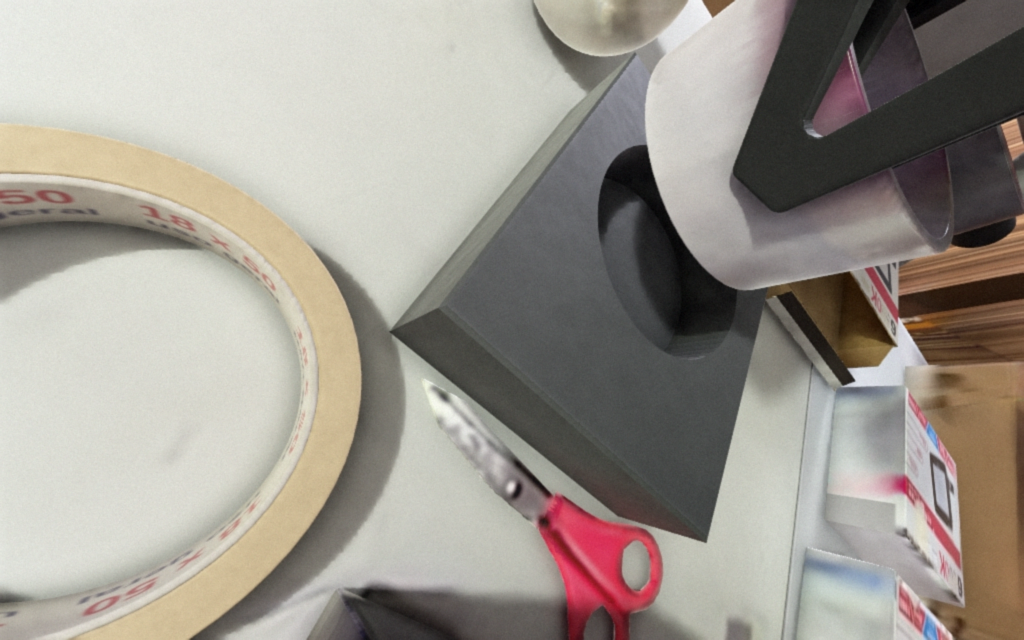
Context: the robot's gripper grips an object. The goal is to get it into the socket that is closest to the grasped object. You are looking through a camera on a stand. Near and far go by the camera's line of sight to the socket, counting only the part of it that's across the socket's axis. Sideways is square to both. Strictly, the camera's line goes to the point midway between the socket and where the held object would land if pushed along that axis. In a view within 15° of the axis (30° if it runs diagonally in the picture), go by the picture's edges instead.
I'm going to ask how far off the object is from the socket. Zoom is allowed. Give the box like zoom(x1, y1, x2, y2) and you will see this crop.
zoom(460, 0, 980, 520)
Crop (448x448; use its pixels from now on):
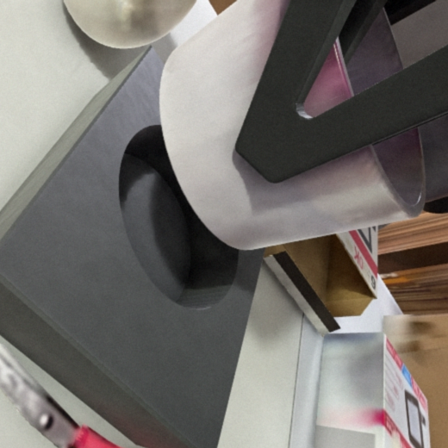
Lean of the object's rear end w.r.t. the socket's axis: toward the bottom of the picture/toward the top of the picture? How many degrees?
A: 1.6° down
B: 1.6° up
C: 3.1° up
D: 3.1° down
A
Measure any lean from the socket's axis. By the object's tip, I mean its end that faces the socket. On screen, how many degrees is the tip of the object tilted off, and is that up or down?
1.6°, up
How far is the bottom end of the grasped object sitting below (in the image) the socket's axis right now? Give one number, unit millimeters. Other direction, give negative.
-19
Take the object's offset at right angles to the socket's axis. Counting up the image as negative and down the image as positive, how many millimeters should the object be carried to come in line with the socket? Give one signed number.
+19 mm
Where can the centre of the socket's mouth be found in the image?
[187, 215]
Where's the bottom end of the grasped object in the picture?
[227, 147]
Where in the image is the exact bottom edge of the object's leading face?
[260, 245]
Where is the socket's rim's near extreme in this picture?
[130, 243]
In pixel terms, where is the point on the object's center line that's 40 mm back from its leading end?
[367, 83]
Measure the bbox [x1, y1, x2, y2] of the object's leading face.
[158, 43, 277, 250]
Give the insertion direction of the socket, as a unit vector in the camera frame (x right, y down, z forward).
[-0.55, 0.17, 0.82]
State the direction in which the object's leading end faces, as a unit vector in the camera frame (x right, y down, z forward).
[-0.55, 0.14, 0.82]
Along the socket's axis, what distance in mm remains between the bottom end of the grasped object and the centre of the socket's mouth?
22 mm
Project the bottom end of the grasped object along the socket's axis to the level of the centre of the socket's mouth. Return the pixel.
[176, 171]
